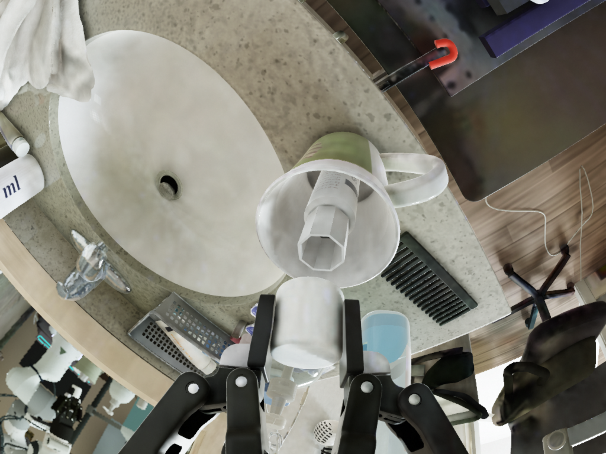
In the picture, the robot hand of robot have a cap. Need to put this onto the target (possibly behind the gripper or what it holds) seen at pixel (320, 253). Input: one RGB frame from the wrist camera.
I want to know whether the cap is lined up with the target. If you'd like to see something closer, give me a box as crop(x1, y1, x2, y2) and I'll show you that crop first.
crop(230, 180, 420, 370)
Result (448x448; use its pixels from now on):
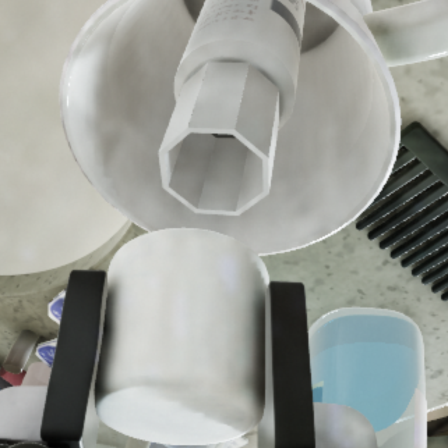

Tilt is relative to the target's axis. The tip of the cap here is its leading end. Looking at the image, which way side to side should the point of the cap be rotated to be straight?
Right

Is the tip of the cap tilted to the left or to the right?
The tip is tilted to the left.

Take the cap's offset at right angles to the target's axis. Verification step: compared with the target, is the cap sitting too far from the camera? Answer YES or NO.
YES

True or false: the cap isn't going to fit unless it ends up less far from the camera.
True

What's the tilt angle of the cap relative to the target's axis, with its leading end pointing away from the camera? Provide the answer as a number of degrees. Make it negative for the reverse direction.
-6

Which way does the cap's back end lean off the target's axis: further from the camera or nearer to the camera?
further

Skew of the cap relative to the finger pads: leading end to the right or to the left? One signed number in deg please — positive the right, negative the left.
1

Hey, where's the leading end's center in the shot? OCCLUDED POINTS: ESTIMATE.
(188,273)

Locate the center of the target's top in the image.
(214,173)

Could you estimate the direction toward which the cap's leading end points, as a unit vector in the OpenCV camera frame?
[0.08, -0.66, 0.75]

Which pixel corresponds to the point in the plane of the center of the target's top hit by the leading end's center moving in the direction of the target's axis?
(211,184)
